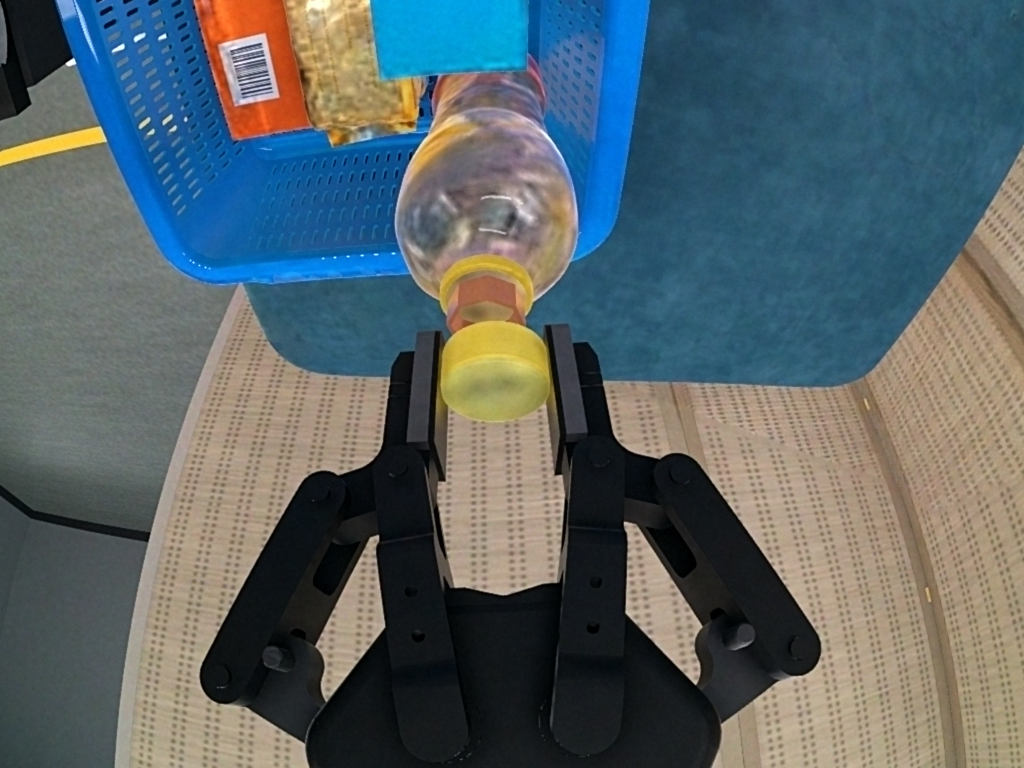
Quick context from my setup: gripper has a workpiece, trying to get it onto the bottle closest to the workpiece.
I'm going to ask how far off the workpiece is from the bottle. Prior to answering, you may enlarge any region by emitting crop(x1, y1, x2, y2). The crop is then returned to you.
crop(400, 240, 610, 450)
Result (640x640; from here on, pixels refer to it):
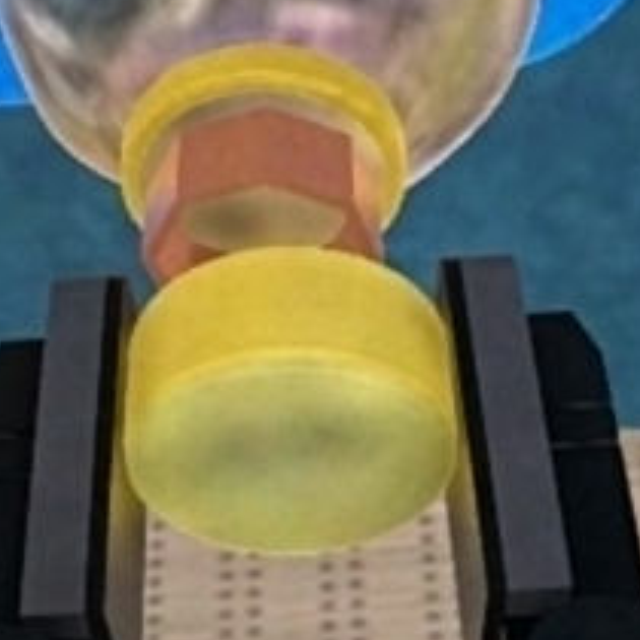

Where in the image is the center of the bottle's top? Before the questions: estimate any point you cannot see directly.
(263, 261)

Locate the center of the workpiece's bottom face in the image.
(289, 349)

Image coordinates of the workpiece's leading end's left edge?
(130, 350)

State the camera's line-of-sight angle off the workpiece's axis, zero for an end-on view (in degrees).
50

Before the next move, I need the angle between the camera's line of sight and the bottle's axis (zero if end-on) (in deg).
47

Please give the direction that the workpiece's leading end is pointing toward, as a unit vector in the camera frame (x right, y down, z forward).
[-0.03, -0.80, 0.60]

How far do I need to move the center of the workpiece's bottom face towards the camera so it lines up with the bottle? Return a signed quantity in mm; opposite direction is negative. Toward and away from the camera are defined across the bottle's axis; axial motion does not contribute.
-4

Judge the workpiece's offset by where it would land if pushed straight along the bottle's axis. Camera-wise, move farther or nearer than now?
Farther

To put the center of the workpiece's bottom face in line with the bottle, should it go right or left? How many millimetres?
2 mm left

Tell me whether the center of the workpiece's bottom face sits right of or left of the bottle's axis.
right
